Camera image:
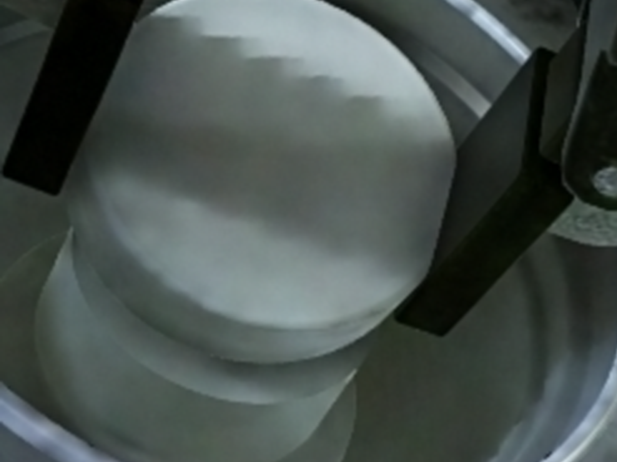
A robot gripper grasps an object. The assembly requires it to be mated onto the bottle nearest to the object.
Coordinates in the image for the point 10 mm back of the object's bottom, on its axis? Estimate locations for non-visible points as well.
[277, 159]

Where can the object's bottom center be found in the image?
[255, 191]

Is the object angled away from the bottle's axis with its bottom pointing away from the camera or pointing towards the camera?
Away

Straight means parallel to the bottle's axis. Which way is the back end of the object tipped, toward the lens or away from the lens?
Toward the lens

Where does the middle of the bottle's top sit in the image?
[235, 269]

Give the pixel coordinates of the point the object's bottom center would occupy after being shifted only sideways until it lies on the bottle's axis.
[254, 236]

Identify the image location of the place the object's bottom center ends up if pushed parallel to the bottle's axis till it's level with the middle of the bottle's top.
[237, 223]

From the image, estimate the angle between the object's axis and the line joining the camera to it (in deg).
28°

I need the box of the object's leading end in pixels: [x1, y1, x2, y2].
[62, 31, 425, 364]

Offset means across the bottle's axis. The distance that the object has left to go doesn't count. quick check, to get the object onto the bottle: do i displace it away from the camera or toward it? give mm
toward the camera, 7.2 mm

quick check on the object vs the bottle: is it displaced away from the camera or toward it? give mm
away from the camera, 7.2 mm

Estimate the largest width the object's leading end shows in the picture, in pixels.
373 px

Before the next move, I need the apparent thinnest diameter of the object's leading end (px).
322 px

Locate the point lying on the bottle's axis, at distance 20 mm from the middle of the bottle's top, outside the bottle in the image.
[291, 170]
